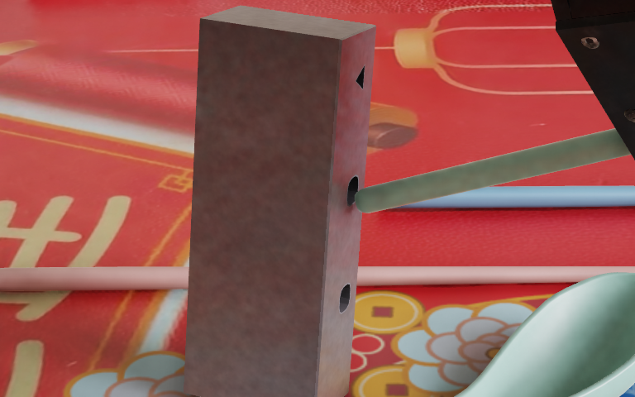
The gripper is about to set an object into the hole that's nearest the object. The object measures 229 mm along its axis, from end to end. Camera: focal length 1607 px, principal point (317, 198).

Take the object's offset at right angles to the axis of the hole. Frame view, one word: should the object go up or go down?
up

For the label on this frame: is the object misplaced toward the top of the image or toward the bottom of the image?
Bottom

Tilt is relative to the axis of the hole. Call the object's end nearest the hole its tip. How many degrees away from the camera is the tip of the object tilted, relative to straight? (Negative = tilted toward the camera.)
25°

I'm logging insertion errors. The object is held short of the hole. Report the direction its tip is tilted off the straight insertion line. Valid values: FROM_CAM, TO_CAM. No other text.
FROM_CAM

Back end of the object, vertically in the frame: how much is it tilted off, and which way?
17°, up

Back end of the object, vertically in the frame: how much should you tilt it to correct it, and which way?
17°, down

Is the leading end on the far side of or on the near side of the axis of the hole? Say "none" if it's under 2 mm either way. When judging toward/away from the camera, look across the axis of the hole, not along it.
none

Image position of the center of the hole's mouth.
(352, 190)

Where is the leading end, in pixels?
(360, 201)

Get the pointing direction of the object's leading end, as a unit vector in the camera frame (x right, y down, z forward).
[-0.70, 0.17, 0.70]

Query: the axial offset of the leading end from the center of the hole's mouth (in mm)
3

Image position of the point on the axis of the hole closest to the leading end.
(363, 192)

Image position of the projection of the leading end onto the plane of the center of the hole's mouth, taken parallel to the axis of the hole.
(349, 199)
